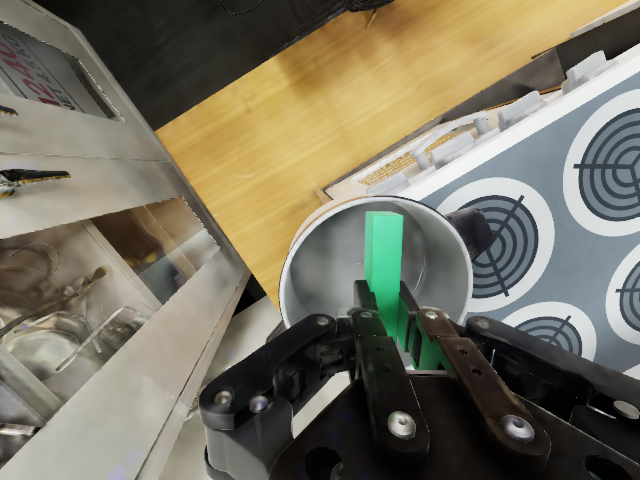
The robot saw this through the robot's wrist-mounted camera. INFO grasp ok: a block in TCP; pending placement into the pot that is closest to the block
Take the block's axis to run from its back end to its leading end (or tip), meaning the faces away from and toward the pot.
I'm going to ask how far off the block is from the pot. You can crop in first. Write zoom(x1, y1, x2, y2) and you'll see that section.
zoom(190, 100, 530, 440)
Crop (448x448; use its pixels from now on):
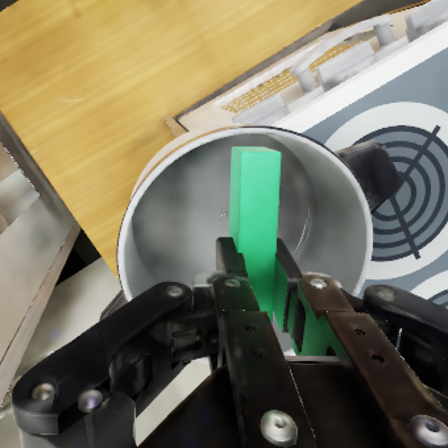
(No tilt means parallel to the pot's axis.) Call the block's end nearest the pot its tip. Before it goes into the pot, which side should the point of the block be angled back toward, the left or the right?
It should be angled back toward the left.
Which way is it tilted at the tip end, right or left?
right
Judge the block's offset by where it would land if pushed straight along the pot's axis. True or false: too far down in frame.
False
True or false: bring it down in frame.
True
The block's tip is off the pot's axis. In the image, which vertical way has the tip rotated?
Down
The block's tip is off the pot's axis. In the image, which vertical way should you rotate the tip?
Up
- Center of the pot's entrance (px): [248, 256]
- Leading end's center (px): [244, 246]
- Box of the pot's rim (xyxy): [123, 133, 368, 363]
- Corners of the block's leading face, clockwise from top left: [231, 146], [265, 146], [256, 338], [225, 338]
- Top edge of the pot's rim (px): [255, 131]
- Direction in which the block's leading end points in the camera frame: [0.01, -0.16, 0.99]
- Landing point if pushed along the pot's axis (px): [239, 239]
